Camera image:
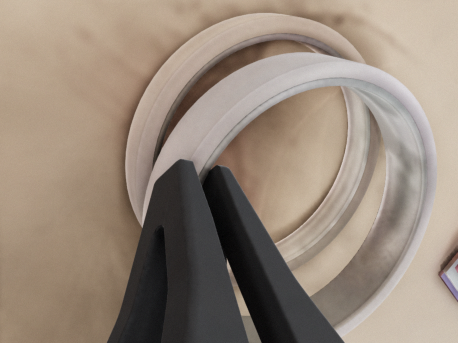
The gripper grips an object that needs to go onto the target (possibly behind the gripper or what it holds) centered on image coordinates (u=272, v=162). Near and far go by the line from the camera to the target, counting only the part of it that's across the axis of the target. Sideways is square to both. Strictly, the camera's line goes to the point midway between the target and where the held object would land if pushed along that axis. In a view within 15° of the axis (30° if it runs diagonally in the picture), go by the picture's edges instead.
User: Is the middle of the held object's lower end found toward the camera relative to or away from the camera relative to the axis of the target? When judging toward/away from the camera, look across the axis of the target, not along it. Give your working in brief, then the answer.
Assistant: Leading end at (285, 203), target at (272, 162)
Gap along the axis ≈ 4.4 mm
Pushed straight on, it lands at (278, 197)
Its miss has a component of 24.6 px away from the camera
Scale that way ≈ 2.49 px/mm
Offset = 24.6 / 2.49 = 9.9 mm
=> Away

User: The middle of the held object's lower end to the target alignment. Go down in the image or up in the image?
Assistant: Up

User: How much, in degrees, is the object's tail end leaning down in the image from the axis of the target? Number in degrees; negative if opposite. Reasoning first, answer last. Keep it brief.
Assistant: Leading end at (285, 203)
10 mm back along its center line: (304, 216)
If it were straight, that would be at (304, 216)
The difference has a component of 0.1 px up in the image
At about 3.39 px/mm, that's 0.1 / 3.39 = 0.0 mm
Its tail end leans asin(0.0 / 10) = 0° that way
=> 0

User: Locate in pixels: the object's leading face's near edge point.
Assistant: (172, 130)

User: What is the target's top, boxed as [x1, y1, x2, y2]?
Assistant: [135, 17, 381, 286]

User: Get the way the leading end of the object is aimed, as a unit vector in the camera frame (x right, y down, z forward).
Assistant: [-0.45, -0.33, 0.83]

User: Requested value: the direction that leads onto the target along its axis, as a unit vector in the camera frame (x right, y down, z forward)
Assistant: [-0.45, -0.34, 0.82]
